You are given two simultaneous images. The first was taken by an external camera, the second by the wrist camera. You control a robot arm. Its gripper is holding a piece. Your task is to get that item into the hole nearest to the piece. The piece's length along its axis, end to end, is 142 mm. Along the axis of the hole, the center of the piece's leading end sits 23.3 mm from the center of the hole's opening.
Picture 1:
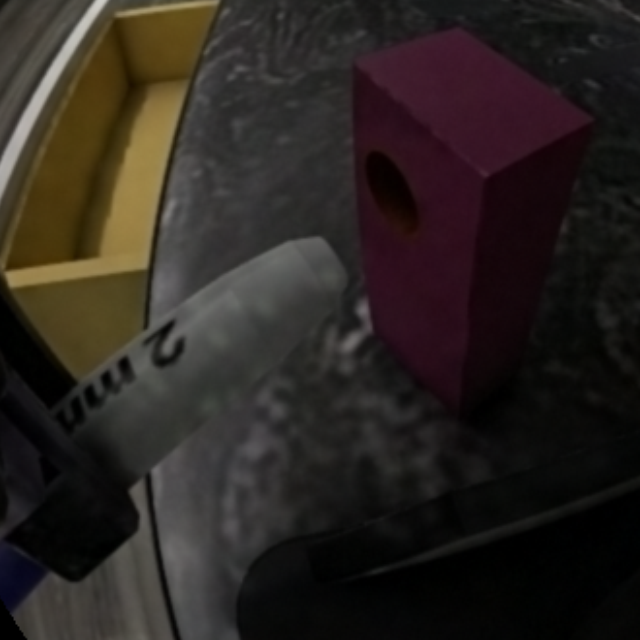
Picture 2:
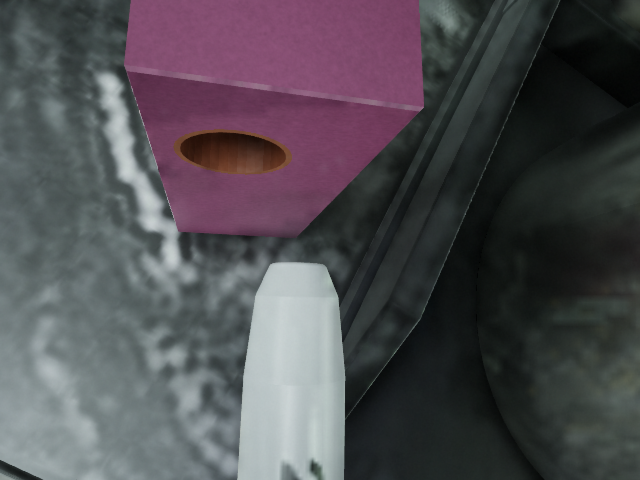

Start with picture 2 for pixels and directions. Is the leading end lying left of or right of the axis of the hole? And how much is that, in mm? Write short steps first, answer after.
Leading end at (297, 263), hole at (234, 154)
Gap along the axis ≈ 23.3 mm
Pushed straight in, it lands at (299, 149)
Its miss has a component of 65.0 px right
Scale that way ≈ 4.9 px/mm
Offset = 65.0 / 4.9 = 13.3 mm
Answer: Right, 13.3 mm
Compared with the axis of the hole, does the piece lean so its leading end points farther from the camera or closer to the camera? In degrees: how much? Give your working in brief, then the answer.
Leading end at (297, 263)
30 mm back along its center line: (294, 427)
If it were straight, that would be at (295, 431)
The difference has a component of 3.5 px farther from the camera
At about 1.36 px/mm, that's 3.5 / 1.36 = 2.6 mm
Its back end leans asin(2.6 / 30) = 5° that way, so its leading end points closer to the camera
Answer: Closer, 5°
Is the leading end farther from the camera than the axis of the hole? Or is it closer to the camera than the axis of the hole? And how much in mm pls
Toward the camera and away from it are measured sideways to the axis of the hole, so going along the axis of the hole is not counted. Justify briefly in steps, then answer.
Picture 2: leading end at (297, 263), hole at (234, 154)
Picture 1: leading end at (333, 259), hole at (390, 193)
Let g be the gap along the axis, d the offset away from picture 2's camera, and s the offset to the right in picture 2
s ≈ 13.3 mm
In picture 2 it looks 19.4 mm out along the axis: 0.92 g + 0.38 d - 0.03 s = 19.4
In picture 1 it looks 5.7 mm across the axis (down is positive): 0.73 d + 0.69 s = 5.7
Solving: g = 23.5 mm, d = -4.8 mm
Answer: Closer, 4.8 mm
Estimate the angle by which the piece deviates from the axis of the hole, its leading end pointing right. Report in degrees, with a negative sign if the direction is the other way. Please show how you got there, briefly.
Leading end at (297, 263)
30 mm back along its center line: (294, 427)
If it were straight, that would be at (295, 431)
The difference has a component of 0.6 px right
At about 5.54 px/mm, that's 0.6 / 5.54 = 0.1 mm
Its back end leans asin(0.1 / 30) = 0° that way
Answer: 0
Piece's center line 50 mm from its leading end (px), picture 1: (135, 414)
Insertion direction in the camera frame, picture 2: [0.00, -0.98, 0.20]
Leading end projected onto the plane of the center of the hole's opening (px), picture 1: (423, 206)
